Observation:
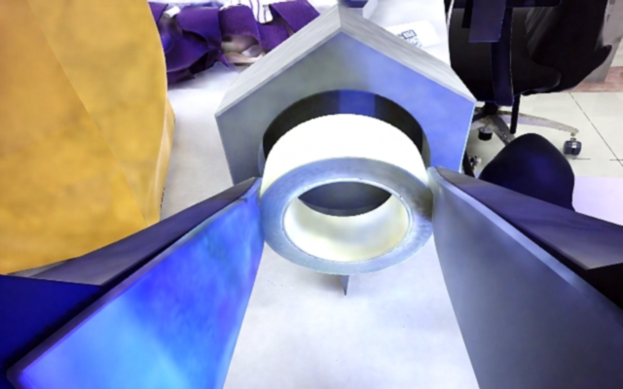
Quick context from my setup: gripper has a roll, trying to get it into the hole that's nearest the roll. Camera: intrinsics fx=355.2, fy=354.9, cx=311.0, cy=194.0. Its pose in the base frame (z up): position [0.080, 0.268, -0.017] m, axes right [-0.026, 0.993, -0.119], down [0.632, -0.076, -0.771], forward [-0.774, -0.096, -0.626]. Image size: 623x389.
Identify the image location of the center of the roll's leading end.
(343, 180)
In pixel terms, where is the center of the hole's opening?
(343, 170)
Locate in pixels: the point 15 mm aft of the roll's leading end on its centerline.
(345, 219)
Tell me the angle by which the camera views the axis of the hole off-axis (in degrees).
35 deg
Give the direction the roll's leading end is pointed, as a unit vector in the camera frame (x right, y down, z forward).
[0.03, -0.70, 0.72]
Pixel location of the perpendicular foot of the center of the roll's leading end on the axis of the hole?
(344, 178)
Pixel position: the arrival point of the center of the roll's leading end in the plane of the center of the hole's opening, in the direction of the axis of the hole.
(342, 172)
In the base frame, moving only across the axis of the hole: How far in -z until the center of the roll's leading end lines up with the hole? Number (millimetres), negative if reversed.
-1
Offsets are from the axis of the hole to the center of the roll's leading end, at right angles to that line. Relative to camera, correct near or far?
Near
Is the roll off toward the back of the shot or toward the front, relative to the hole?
Toward the back
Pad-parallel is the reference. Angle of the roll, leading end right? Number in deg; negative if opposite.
-2
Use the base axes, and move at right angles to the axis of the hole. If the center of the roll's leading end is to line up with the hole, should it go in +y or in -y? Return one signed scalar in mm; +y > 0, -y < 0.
0
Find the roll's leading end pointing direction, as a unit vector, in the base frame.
[-1.00, 0.01, 0.09]
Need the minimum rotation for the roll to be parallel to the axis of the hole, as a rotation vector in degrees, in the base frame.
[0, -5, 1]
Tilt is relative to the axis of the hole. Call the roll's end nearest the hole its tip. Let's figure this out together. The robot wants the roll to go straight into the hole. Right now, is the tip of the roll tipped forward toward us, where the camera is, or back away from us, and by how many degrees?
Forward toward us, 5 degrees.
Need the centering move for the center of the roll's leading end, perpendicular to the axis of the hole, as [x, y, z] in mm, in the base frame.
[0.0, 0.3, 0.7]
